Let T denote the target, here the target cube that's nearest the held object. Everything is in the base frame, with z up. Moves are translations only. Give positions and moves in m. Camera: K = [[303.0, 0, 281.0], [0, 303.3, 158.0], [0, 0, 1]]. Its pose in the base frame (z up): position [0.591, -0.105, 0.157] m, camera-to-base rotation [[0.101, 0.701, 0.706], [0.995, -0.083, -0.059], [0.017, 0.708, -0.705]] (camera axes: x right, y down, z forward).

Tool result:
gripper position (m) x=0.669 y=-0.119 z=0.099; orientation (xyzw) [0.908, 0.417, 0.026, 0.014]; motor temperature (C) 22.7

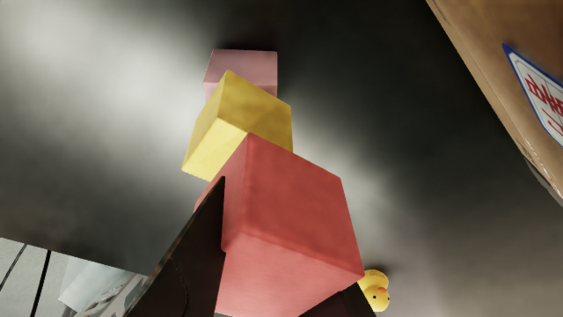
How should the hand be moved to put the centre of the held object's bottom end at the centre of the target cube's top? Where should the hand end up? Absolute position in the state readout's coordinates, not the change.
x=0.679 y=-0.134 z=0.076
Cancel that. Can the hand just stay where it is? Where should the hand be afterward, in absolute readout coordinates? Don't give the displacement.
x=0.669 y=-0.119 z=0.099
